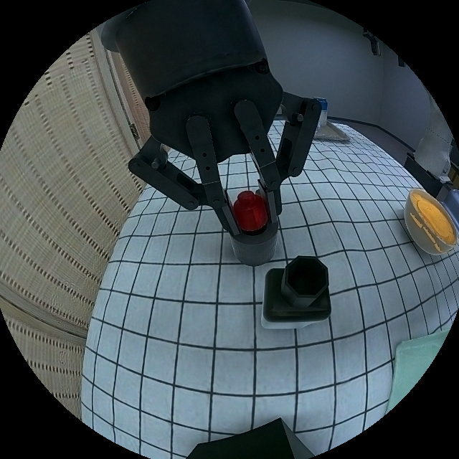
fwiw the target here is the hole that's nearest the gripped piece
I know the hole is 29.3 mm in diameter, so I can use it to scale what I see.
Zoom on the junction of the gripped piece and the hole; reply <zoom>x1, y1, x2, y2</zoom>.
<zoom>210, 160, 310, 260</zoom>
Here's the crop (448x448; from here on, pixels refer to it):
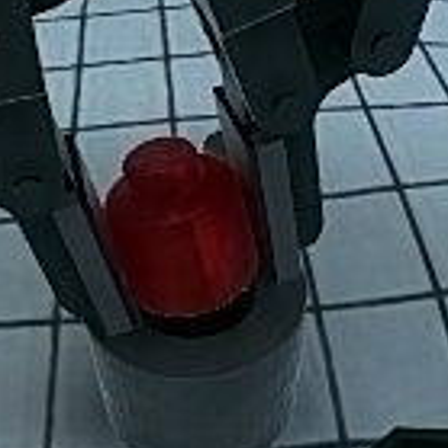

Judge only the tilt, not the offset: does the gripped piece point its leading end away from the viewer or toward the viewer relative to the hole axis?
Toward

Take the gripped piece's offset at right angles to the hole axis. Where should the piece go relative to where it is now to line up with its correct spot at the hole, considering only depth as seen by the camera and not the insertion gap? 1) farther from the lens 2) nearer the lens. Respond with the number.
1

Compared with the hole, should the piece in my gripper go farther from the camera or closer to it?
It should go farther from the camera.

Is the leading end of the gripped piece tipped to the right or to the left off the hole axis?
Right

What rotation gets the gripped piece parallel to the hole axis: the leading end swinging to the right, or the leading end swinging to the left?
Left

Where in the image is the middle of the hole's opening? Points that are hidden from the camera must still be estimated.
x=193, y=286

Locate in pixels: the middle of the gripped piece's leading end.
x=193, y=272

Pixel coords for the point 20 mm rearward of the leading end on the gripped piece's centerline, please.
x=170, y=196

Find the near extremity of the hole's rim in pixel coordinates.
x=196, y=338

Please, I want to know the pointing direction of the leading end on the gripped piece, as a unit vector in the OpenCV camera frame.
[0.31, 0.72, 0.62]

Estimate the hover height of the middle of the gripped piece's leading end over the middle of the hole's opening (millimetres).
7.6

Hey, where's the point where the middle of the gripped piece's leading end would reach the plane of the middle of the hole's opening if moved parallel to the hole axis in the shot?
x=195, y=295

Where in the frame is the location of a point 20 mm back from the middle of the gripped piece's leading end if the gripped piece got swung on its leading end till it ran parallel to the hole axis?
x=188, y=203

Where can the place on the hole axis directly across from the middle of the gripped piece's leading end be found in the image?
x=191, y=263
